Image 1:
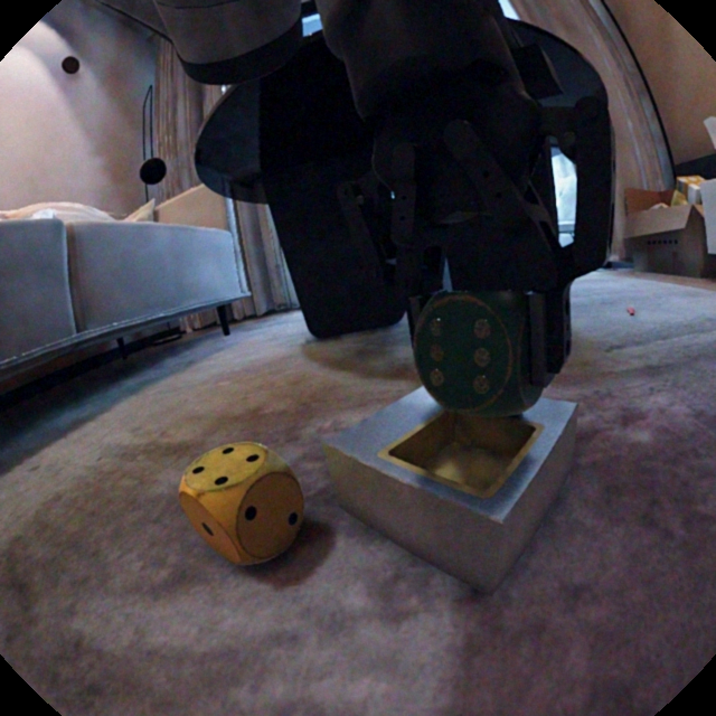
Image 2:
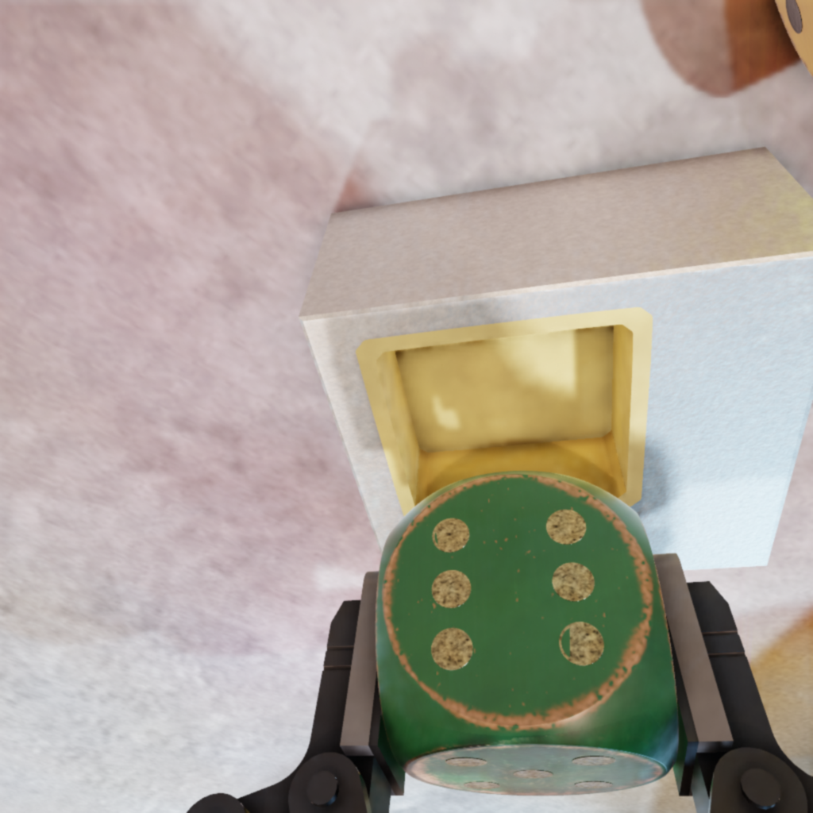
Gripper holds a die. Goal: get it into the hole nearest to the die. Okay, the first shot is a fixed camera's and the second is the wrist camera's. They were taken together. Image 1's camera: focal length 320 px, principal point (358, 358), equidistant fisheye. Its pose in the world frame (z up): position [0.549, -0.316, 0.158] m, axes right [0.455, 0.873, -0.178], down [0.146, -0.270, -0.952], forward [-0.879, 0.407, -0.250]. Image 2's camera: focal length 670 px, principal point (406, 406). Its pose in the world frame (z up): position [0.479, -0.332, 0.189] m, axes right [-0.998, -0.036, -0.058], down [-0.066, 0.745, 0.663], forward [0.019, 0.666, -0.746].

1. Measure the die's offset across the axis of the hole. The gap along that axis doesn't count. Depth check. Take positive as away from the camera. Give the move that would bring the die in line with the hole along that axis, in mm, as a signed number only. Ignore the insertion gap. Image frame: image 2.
-17.0

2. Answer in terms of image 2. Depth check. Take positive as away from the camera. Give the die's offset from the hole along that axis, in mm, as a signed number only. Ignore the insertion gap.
+17.0

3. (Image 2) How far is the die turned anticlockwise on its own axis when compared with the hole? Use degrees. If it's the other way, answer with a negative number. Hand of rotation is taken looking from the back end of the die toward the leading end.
1

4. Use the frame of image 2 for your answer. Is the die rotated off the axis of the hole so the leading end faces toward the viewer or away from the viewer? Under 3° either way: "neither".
toward

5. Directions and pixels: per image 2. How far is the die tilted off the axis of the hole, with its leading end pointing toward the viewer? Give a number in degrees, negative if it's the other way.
10
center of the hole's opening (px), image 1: (464, 441)
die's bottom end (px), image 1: (484, 401)
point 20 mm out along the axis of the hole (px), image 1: (462, 401)
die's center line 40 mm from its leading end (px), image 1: (486, 314)
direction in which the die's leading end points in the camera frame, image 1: [0.04, 0.99, 0.15]
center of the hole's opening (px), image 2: (510, 431)
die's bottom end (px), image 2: (514, 526)
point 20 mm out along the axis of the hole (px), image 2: (515, 500)
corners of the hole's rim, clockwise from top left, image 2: (372, 352), (634, 322), (626, 498), (416, 514)
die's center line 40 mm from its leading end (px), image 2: (528, 717)
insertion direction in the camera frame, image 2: [0.06, -0.66, 0.75]
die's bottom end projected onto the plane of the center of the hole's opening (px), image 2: (510, 483)
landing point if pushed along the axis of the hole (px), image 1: (485, 425)

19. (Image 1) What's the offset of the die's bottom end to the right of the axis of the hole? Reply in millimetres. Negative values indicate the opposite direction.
9.9

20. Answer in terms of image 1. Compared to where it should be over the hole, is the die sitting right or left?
right
